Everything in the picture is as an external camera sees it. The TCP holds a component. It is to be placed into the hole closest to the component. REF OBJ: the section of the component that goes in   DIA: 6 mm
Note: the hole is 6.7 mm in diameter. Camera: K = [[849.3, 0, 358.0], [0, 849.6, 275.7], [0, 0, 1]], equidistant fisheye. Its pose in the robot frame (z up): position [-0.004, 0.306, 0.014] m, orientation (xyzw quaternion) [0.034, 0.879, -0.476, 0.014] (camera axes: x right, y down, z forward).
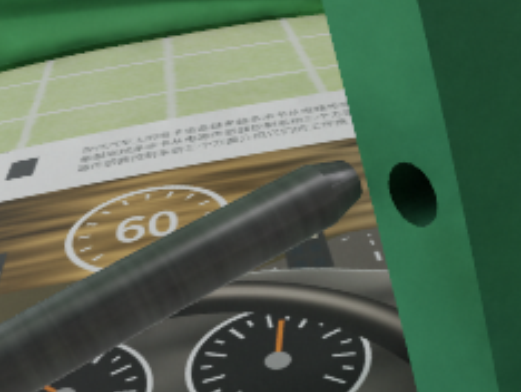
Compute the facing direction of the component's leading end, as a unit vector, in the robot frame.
[-0.79, -0.61, 0.07]

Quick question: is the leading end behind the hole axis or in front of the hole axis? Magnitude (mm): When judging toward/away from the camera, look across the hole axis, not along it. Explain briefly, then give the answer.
Leading end at [347, 180], hole at [412, 194]
Gap along the axis ≈ 7.0 mm
Pushed straight in, it lands at [402, 155]
Its miss has a component of 7.4 px toward the viewer
Scale that way ≈ 6.41 px/mm
Offset = 7.4 / 6.41 = 1.2 mm
Final answer: 1.2 mm in front

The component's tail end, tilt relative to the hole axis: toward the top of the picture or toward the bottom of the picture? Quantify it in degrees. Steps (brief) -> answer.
Leading end at [347, 180]
30 mm back along its center line: [55, 337]
If it were straight, that would be at [51, 319]
The difference has a component of 17.1 px toward the bottom of the picture
At about 13.01 px/mm, that's 17.1 / 13.01 = 1.3 mm
Its tail end leans asin(1.3 / 30) = 2° that way, so its leading end points toward the top of the picture
Final answer: 2° down

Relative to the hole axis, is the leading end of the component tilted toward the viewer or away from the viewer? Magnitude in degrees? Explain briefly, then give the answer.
If it were straight, the component would be seen about 55° from end-on
It's seen about 59° from end-on
Its tail end leans 59 - 55 = 4° away from the viewer, so its leading end points toward the viewer
Final answer: 4° toward

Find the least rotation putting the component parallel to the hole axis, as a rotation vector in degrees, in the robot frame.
[3, -3, 2]

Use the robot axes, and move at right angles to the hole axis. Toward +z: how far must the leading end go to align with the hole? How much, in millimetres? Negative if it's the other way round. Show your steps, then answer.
Move toward the bottom of the picture ≈ 3.9 mm, along [-0.36, 0.44, -0.82]
Move away from the viewer ≈ 1.2 mm, along [0.52, -0.63, -0.57]
z: 3.9 × -0.82 + 1.2 × -0.57 = -3.9 mm
Final answer: -3.9

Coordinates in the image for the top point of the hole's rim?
[397, 163]

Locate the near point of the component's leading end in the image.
[360, 173]

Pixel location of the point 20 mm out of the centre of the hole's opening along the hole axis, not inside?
[245, 277]

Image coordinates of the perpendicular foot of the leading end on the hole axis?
[359, 221]
